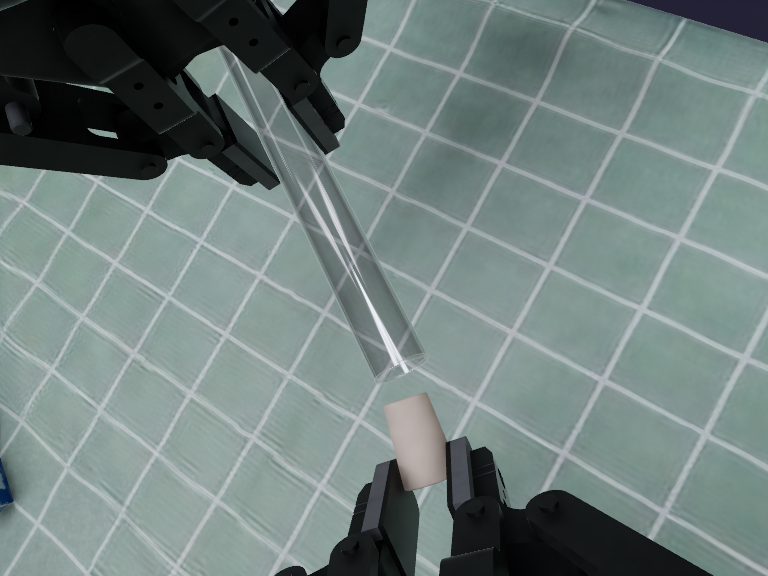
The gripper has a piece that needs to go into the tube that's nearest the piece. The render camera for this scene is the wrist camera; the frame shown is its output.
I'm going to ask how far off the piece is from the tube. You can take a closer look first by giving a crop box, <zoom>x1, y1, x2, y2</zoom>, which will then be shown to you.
<zoom>250, 280, 460, 490</zoom>
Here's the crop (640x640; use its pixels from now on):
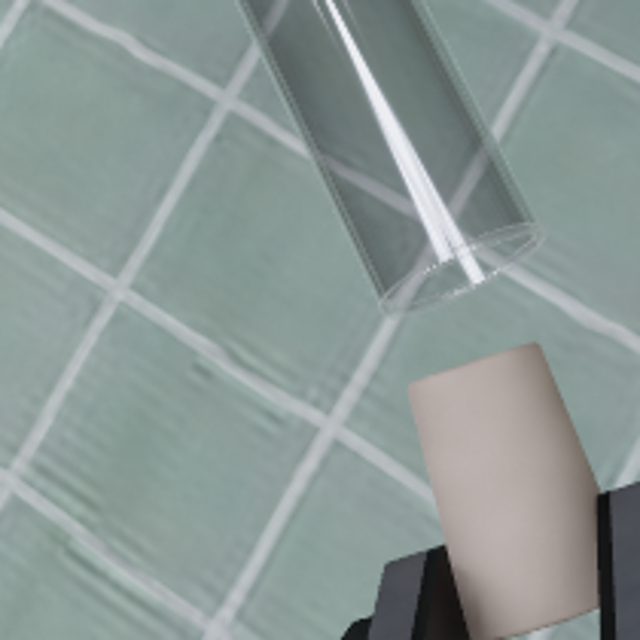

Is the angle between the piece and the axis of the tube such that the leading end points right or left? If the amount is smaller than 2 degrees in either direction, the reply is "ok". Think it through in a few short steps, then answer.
Leading end at (472, 362)
20 mm back along its center line: (531, 542)
If it were straight, that would be at (555, 532)
The difference has a component of 25.8 px left
At about 9.38 px/mm, that's 25.8 / 9.38 = 2.8 mm
Its back end leans asin(2.8 / 20) = 8° that way, so its leading end points right
Answer: right

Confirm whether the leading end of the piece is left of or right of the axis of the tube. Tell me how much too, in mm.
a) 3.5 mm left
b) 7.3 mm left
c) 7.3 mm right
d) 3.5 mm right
a

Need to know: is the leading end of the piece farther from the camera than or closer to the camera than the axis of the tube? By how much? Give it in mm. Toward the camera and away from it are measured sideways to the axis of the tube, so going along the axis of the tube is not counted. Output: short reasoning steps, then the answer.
Leading end at (472, 362), tube at (465, 276)
Gap along the axis ≈ 7.3 mm
Pushed straight in, it lands at (443, 303)
Its miss has a component of 14.3 px farther from the camera
Scale that way ≈ 1.8 px/mm
Offset = 14.3 / 1.8 = 7.9 mm
Answer: farther, 7.9 mm

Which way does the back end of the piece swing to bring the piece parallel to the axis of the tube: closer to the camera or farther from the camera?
closer

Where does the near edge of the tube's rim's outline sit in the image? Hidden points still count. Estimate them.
(458, 261)

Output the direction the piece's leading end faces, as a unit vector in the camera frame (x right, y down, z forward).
[-0.31, -0.93, 0.21]

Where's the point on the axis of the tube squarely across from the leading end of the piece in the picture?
(495, 337)
